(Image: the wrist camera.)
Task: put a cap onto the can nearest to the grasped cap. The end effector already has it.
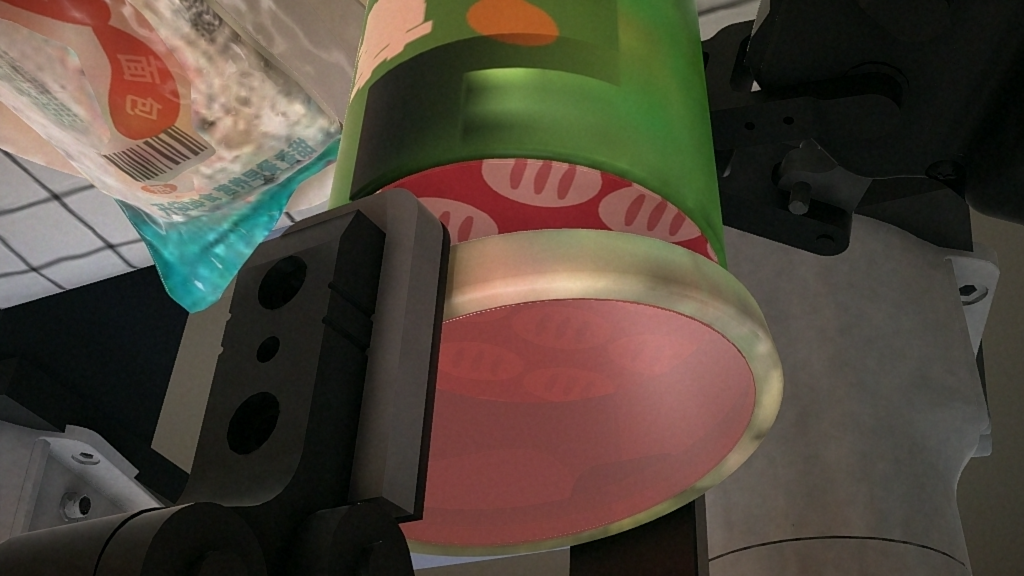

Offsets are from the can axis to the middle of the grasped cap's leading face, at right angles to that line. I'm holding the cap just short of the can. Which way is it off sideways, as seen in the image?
Right.

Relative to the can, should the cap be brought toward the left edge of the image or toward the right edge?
It should be brought toward the left edge.

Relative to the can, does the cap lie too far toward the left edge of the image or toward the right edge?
It lies too far toward the right edge.

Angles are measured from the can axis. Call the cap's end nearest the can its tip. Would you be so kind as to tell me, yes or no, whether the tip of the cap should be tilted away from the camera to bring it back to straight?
No

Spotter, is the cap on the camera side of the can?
Yes

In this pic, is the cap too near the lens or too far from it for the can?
Too near

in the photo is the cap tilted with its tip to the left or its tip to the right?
left

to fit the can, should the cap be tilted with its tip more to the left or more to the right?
right
